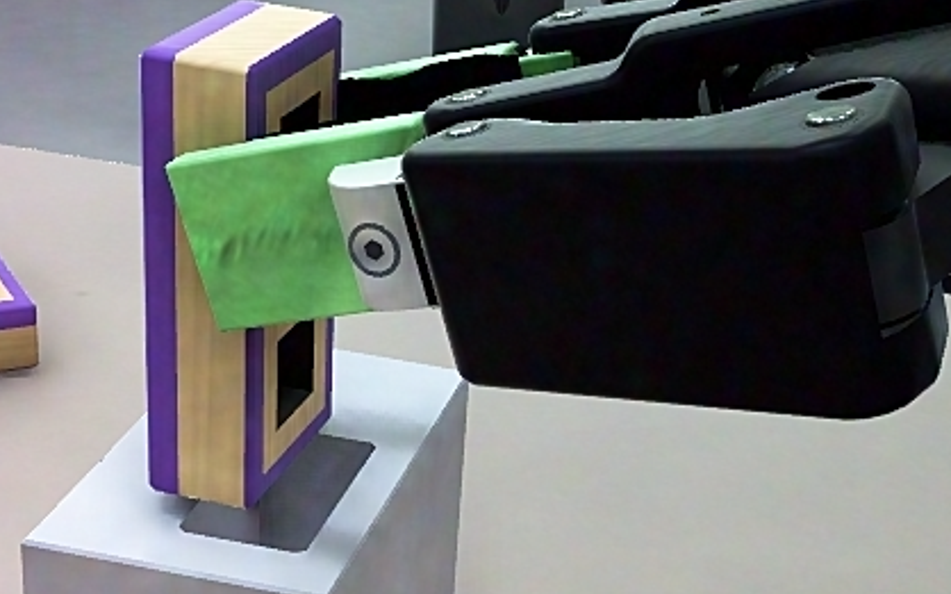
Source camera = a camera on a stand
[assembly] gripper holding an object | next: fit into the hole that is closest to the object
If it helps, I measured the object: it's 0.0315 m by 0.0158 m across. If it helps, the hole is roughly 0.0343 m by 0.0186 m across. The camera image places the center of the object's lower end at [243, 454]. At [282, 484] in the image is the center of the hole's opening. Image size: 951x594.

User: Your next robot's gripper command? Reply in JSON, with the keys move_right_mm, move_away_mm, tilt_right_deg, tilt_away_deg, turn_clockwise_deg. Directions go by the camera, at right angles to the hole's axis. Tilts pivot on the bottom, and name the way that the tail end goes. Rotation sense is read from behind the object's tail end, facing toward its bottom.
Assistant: {"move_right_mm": 5.6, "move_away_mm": -4.2, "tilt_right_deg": 0, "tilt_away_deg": -1, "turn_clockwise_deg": -3}

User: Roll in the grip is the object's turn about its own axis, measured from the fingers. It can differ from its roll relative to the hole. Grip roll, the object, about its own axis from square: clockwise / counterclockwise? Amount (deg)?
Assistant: Counterclockwise, 1.2 deg

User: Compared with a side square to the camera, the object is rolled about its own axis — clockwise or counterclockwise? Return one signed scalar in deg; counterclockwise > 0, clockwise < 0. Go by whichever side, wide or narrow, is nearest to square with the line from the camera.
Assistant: -23.3
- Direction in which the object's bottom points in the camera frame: [-0.10, 0.89, 0.44]
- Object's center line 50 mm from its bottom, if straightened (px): [246, 130]
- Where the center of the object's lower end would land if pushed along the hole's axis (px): [243, 470]
